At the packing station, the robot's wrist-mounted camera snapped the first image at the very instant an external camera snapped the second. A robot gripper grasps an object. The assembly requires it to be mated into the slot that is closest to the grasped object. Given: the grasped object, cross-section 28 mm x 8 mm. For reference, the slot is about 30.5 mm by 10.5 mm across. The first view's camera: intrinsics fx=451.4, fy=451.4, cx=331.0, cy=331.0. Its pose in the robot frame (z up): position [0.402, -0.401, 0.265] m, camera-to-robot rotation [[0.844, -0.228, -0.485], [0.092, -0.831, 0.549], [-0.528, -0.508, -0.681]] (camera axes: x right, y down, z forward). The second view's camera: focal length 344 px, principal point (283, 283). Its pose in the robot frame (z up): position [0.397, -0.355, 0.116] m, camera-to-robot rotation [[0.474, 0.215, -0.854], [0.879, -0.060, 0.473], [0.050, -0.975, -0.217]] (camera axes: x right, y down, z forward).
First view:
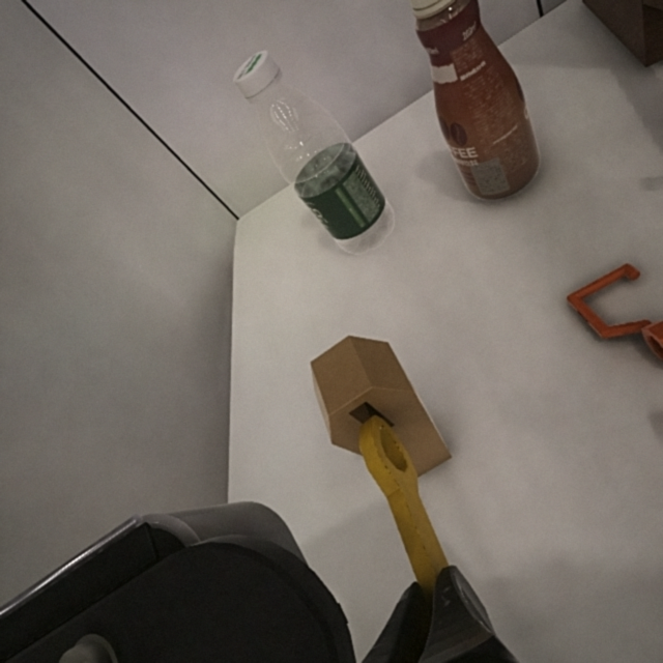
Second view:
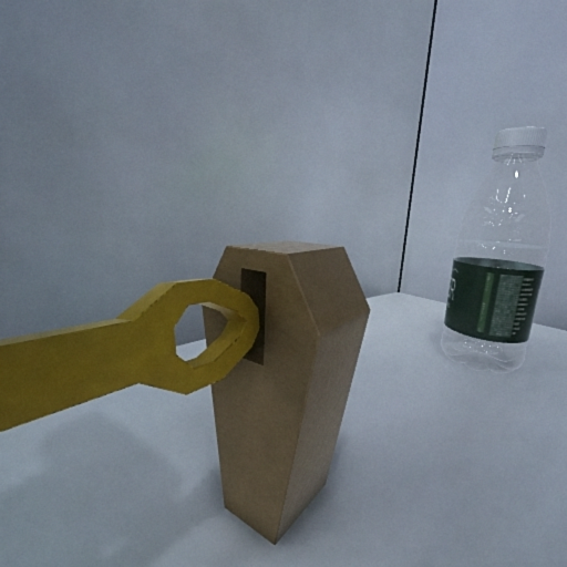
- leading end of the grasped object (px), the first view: (372, 420)
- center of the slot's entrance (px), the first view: (372, 419)
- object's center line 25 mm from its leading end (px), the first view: (390, 464)
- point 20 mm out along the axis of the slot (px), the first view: (387, 453)
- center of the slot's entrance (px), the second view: (252, 316)
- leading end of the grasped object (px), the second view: (250, 317)
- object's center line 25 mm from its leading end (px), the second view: (185, 334)
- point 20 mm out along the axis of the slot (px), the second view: (203, 333)
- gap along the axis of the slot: 0.08 cm
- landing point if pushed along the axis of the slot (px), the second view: (251, 317)
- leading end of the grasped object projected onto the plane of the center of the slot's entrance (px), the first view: (372, 419)
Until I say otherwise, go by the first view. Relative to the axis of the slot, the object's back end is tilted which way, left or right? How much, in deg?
left, 1°
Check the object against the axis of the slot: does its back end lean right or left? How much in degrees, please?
left, 1°
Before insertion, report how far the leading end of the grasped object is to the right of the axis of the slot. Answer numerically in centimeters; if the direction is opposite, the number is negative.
-0.02
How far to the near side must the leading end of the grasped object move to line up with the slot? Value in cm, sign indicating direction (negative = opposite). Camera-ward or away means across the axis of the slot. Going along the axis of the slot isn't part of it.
0.02
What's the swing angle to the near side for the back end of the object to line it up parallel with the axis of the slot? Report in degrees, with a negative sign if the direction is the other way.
-3
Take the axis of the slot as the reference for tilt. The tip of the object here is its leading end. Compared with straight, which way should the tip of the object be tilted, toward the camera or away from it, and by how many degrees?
Toward the camera, 3°
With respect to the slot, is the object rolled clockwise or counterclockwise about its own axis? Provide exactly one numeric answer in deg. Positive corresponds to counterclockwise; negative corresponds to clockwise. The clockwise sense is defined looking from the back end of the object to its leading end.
10
